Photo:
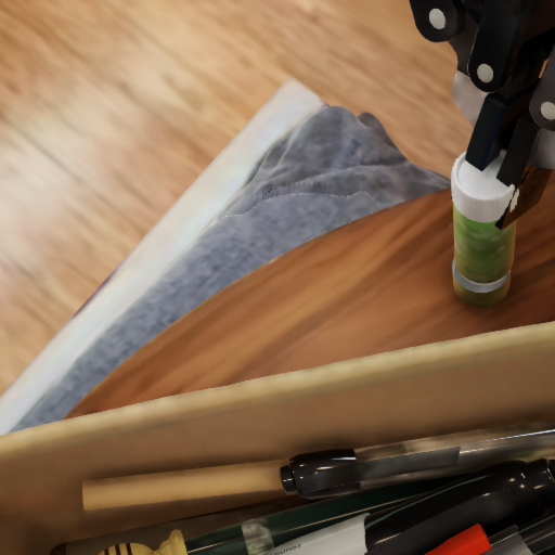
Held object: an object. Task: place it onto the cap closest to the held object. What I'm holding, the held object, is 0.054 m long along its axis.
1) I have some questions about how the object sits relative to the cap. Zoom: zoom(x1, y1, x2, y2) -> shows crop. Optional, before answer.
zoom(325, 140, 555, 370)
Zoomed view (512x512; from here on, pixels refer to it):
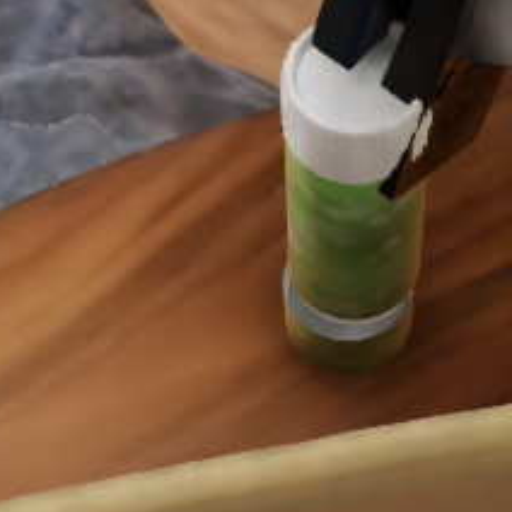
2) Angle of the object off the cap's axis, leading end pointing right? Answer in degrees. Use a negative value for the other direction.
-1
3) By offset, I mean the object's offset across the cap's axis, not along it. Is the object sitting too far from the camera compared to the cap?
Yes
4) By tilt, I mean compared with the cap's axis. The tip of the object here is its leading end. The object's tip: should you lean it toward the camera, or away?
away
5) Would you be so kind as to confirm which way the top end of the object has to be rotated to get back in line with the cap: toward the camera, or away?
Toward
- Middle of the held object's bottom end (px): x=353, y=277
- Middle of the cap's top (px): x=348, y=295
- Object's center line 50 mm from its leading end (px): x=362, y=90
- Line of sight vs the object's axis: 28°
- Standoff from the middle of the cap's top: 3.3 mm
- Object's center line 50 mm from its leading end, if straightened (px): x=354, y=114
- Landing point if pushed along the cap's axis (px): x=353, y=286
